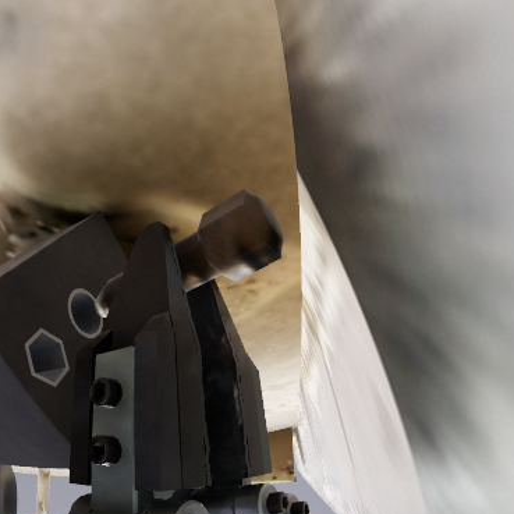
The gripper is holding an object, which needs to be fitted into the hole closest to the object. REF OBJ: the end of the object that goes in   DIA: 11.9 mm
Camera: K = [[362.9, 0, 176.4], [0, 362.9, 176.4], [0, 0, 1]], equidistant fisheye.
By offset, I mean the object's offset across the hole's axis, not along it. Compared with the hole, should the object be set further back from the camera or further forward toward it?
Further back
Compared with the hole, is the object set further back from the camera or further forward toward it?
Further forward
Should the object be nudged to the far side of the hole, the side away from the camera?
Yes
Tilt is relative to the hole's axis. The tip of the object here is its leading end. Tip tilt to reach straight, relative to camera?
5° toward the camera.
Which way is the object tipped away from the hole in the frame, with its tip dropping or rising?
dropping
